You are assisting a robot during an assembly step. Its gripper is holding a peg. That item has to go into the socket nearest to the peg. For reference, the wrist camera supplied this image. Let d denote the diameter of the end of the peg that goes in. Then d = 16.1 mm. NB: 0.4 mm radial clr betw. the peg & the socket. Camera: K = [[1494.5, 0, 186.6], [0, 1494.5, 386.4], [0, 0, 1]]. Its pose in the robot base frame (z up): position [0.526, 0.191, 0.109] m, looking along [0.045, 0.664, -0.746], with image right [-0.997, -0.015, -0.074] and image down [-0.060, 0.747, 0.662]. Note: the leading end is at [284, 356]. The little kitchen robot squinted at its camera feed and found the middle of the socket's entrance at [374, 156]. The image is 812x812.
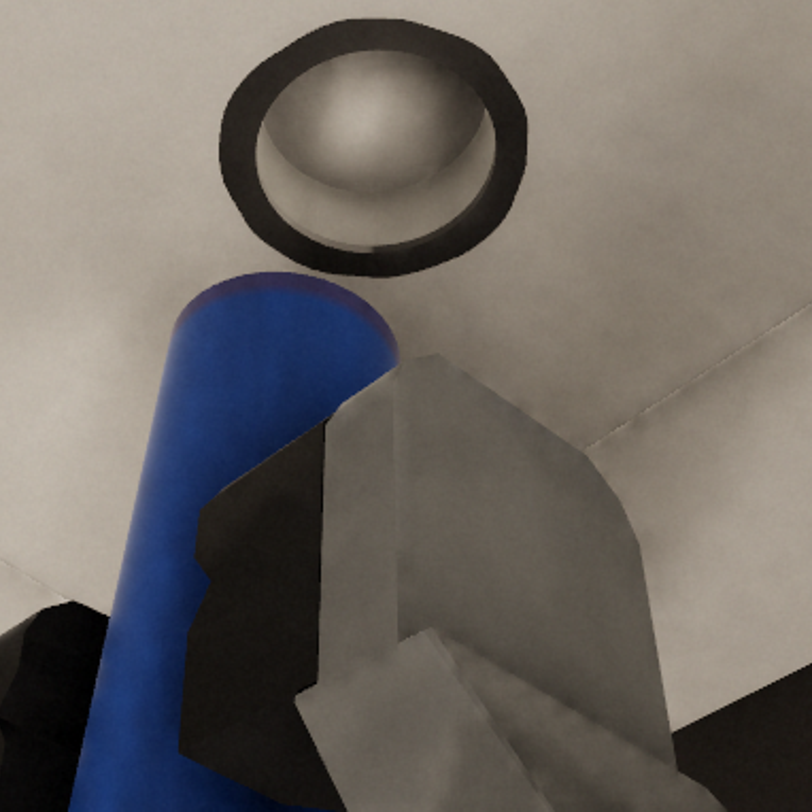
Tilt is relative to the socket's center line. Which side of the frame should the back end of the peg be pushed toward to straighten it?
Right
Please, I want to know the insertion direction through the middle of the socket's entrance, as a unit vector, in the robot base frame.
[0.00, 0.00, -1.00]
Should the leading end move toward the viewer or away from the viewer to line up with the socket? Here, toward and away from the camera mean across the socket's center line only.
toward
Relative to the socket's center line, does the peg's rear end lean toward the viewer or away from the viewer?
away
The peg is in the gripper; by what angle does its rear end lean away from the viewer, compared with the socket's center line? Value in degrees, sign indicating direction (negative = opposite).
2
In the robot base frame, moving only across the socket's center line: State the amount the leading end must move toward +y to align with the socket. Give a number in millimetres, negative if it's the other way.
-9
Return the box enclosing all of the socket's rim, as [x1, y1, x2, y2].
[256, 50, 495, 252]
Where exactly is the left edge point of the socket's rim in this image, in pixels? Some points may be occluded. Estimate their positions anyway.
[255, 158]
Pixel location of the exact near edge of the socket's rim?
[377, 48]
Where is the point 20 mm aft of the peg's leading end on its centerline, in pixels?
[252, 581]
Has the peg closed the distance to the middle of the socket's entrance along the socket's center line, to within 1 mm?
no
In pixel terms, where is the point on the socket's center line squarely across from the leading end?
[378, 262]
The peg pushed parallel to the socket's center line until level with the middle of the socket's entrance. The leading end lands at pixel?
[288, 248]
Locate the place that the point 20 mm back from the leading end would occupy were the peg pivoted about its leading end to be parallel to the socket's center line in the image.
[276, 573]
